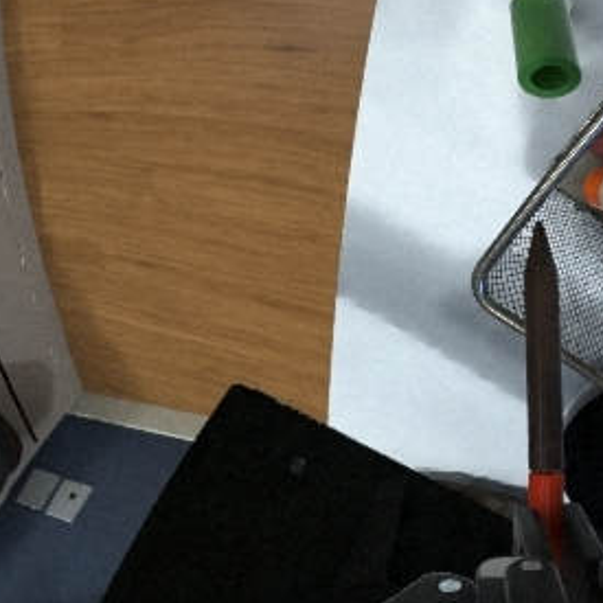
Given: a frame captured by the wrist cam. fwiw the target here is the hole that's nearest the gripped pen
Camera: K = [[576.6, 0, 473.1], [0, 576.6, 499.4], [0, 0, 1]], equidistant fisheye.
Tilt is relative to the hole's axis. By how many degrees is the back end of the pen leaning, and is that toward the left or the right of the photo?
2°, toward the left.

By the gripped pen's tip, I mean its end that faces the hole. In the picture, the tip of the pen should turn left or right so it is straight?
left

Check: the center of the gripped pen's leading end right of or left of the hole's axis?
left

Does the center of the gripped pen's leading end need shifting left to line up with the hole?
no

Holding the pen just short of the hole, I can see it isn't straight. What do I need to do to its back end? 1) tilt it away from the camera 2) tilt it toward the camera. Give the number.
2

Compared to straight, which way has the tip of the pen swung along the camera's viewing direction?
Toward the camera

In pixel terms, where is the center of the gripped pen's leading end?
(538, 221)

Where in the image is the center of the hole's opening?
(549, 78)

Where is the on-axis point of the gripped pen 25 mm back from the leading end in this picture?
(541, 301)

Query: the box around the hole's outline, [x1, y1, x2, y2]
[530, 65, 568, 90]

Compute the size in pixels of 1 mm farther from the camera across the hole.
1.9

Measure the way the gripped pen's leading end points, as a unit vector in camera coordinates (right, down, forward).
[-0.03, -0.99, -0.14]

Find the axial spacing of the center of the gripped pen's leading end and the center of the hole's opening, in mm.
62

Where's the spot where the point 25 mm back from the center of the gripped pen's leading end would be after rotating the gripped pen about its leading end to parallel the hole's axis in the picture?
(544, 296)

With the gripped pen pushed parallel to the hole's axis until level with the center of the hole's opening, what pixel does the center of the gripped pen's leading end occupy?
(524, 80)
